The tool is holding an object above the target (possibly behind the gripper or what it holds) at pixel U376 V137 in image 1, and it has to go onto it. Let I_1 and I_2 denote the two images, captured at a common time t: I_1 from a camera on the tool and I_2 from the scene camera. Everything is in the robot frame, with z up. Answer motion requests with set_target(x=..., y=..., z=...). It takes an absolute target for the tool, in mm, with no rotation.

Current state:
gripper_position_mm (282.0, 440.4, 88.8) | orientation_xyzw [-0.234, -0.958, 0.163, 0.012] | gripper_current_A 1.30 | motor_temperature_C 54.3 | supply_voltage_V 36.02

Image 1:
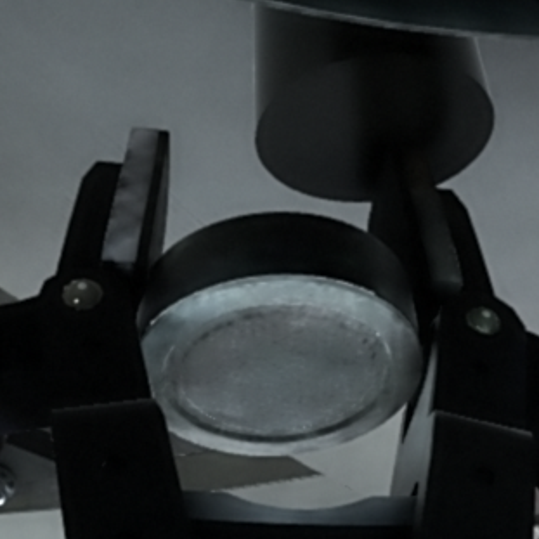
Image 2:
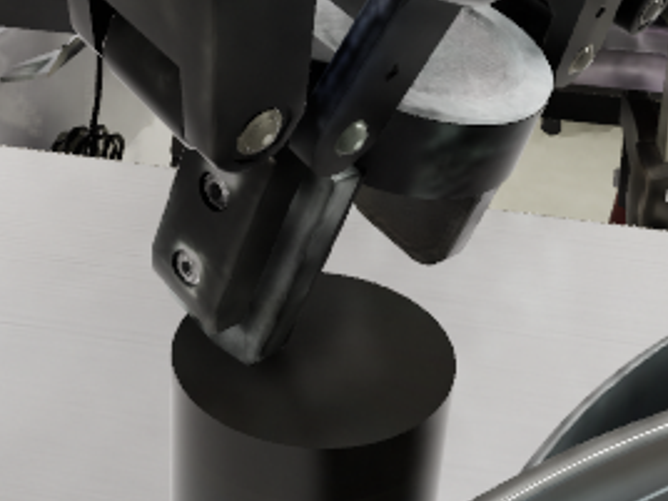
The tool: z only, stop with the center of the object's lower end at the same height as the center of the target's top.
set_target(x=282.0, y=440.4, z=58.2)
